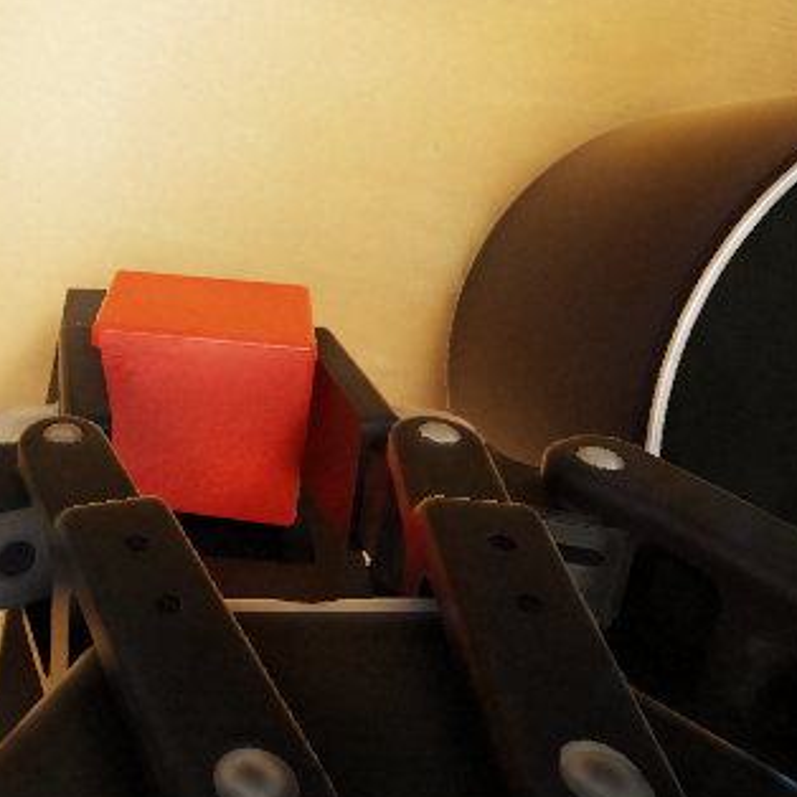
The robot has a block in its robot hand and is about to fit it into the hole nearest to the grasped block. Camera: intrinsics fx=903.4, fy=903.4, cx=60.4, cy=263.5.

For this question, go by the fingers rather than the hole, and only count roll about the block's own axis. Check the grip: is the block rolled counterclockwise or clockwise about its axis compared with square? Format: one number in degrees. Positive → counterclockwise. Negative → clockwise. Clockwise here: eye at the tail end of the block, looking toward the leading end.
-13
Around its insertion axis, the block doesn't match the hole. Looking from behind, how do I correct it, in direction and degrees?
Counter-clockwise by 7°
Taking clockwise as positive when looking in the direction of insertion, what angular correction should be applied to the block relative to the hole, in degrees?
-7°
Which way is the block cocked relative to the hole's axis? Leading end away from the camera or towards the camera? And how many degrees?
Towards, 4°
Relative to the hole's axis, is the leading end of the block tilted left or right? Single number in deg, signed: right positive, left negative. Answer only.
1
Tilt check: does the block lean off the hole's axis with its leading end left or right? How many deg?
Right, 1°
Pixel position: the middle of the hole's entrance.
[192, 496]
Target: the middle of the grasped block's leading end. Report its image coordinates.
[194, 473]
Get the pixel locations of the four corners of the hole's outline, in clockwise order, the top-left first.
[88, 440], [293, 453], [317, 564], [77, 547]
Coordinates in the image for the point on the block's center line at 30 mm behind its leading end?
[204, 330]
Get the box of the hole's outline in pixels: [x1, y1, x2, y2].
[77, 440, 317, 564]
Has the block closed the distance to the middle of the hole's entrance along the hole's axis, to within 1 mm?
No
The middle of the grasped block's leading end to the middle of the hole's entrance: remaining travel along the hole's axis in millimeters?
5 mm
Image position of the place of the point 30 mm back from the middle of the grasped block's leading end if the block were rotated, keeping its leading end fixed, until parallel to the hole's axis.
[206, 336]
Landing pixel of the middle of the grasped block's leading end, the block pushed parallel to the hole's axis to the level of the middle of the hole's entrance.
[192, 494]
